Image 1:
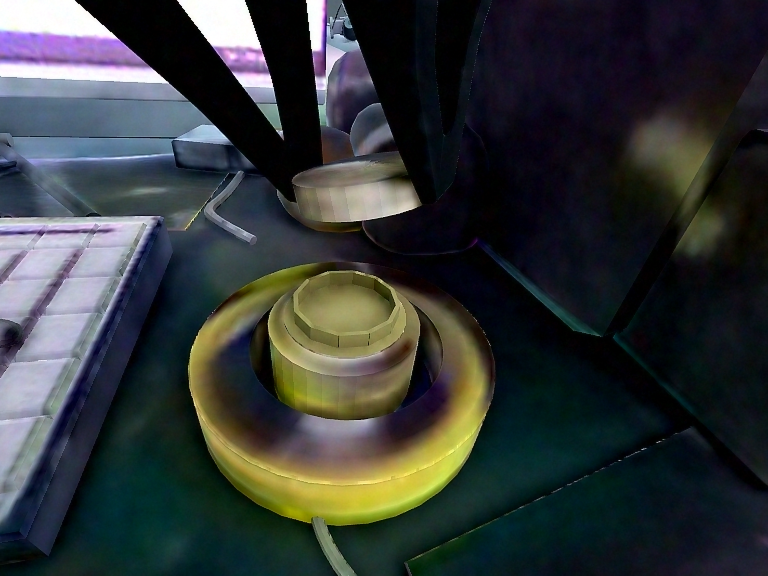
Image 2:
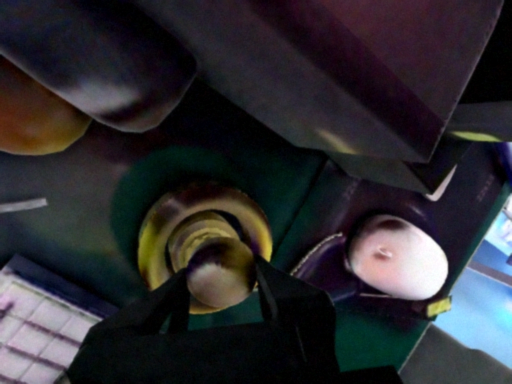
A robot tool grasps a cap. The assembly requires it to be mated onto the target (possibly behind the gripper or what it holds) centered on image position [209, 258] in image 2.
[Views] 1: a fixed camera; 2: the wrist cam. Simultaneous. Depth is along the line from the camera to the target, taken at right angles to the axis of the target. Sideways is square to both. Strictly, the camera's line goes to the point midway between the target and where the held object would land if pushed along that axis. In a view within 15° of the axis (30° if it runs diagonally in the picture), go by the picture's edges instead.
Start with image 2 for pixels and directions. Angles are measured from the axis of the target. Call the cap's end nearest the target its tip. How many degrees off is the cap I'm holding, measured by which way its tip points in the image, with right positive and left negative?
15°
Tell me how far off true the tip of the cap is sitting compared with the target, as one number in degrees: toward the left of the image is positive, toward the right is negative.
-15°
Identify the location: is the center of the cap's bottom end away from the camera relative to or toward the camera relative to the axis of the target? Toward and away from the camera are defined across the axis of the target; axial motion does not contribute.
Toward
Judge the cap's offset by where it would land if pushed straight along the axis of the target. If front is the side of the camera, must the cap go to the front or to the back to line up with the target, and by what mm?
To the back, 6.1 mm.
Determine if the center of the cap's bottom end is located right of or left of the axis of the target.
Right
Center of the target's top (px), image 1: (346, 299)
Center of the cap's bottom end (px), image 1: (369, 197)
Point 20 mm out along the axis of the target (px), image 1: (349, 244)
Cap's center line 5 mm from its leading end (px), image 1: (366, 179)
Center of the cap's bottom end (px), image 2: (222, 268)
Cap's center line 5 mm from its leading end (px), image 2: (222, 272)
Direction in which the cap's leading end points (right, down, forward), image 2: [-0.08, -0.24, 0.97]
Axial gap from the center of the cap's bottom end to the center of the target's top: 32.9 mm
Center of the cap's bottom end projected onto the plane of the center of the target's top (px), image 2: (210, 248)
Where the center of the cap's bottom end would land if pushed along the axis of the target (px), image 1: (362, 290)
